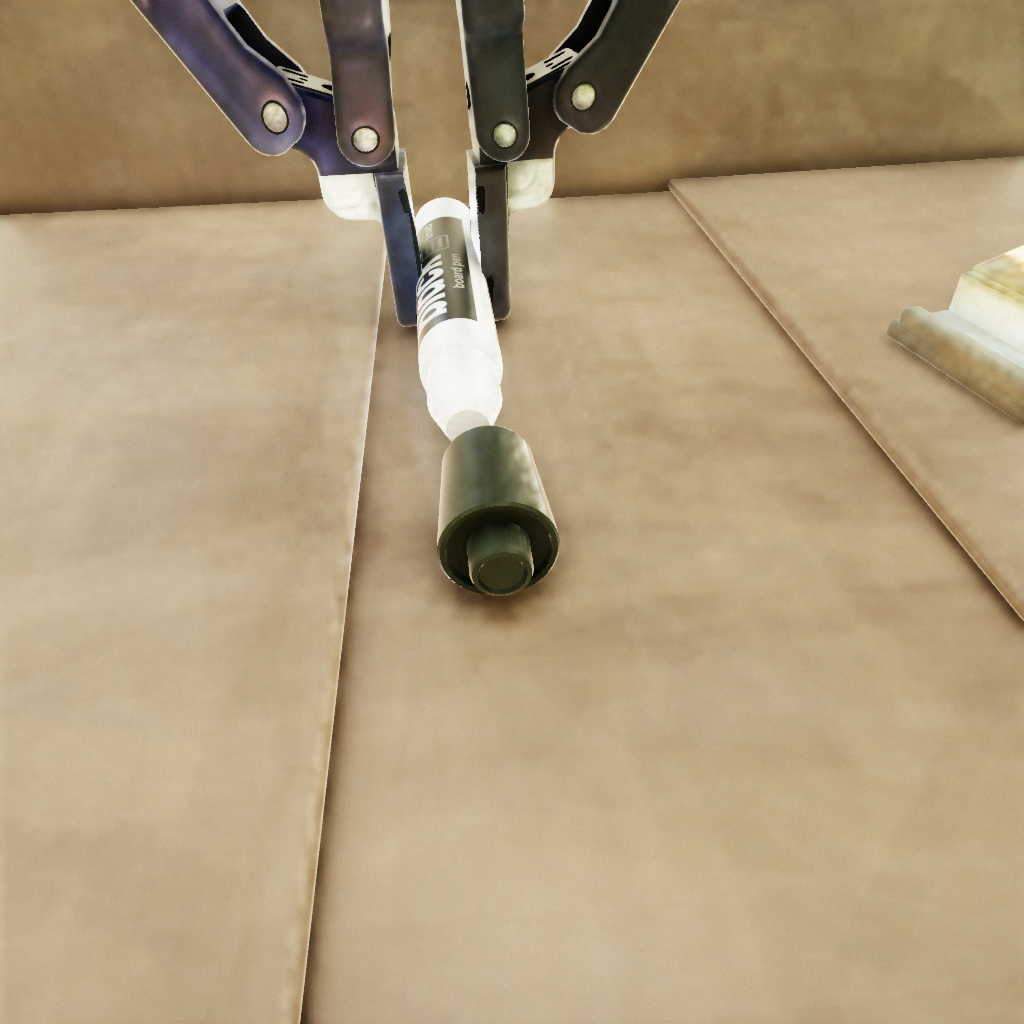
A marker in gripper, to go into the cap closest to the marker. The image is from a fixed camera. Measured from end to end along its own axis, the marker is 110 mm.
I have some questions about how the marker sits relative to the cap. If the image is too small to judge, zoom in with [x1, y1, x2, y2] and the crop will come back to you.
[380, 300, 650, 570]
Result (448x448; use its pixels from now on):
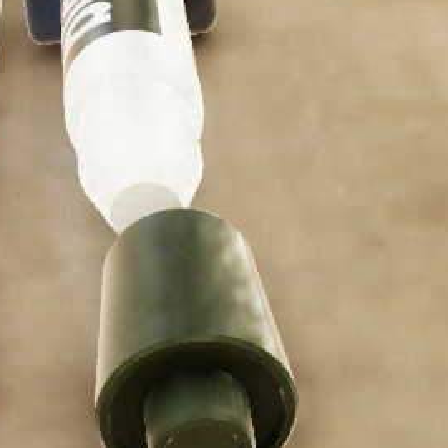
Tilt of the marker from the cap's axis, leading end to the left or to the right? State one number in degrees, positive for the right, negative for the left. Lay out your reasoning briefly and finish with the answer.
Leading end at [146, 213]
50 mm back along its center line: [124, 23]
If it were straight, that would be at [126, 20]
The difference has a component of 2.1 px to the left
At about 7.15 px/mm, that's 2.1 / 7.15 = 0.3 mm
Its tail end leans asin(0.3 / 50) = 0° that way
So: 0
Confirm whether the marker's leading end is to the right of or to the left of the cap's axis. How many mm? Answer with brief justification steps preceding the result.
Leading end at [146, 213], cap at [178, 270]
Gap along the axis ≈ 11.5 mm
Pushed straight in, it lands at [152, 274]
Its miss has a component of 26.1 px to the left
Scale that way ≈ 9.77 px/mm
Offset = 26.1 / 9.77 = 2.7 mm
So: left, 2.7 mm
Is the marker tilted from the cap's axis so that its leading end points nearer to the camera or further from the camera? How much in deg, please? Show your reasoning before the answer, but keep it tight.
Leading end at [146, 213]
50 mm back along its center line: [124, 23]
If it were straight, that would be at [126, 20]
The difference has a component of 2.6 px further from the camera
At about 6.74 px/mm, that's 2.6 / 6.74 = 0.4 mm
Its tail end leans asin(0.4 / 50) = 0° that way
So: 0°
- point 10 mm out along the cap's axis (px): [171, 217]
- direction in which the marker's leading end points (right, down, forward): [0.11, 0.62, -0.78]
